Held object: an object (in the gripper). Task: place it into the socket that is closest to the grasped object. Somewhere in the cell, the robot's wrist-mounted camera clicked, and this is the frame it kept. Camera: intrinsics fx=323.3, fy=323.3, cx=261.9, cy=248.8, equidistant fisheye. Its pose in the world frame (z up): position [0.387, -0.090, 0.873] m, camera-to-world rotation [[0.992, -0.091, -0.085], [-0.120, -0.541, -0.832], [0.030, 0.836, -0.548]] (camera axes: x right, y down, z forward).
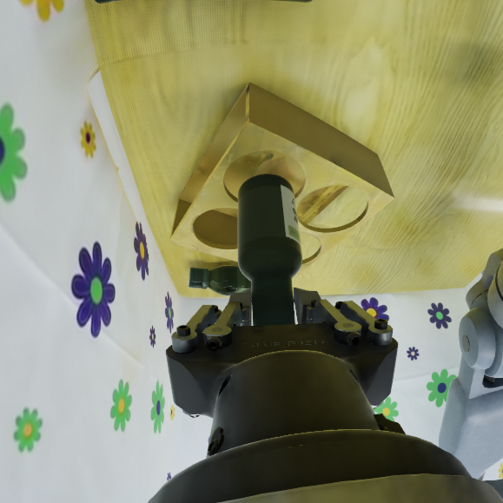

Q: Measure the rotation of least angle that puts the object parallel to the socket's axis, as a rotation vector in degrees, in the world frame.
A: [-1, -1, 0]

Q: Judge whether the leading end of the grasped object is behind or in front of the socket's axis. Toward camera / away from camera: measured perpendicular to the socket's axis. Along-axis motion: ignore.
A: behind

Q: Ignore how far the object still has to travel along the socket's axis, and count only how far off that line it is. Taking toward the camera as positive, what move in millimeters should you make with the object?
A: 7 mm

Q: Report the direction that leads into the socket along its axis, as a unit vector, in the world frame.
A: [0.00, 0.00, -1.00]

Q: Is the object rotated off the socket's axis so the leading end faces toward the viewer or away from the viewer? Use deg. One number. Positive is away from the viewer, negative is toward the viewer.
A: -1

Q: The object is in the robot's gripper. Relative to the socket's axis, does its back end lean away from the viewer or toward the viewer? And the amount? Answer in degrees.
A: away, 1°
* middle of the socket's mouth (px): [264, 182]
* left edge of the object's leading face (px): [240, 192]
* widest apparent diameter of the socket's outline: 83 px
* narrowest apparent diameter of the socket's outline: 58 px
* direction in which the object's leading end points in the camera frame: [-0.04, -0.85, 0.53]
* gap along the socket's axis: 3 mm
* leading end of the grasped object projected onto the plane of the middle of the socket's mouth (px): [265, 188]
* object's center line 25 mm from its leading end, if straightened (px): [266, 213]
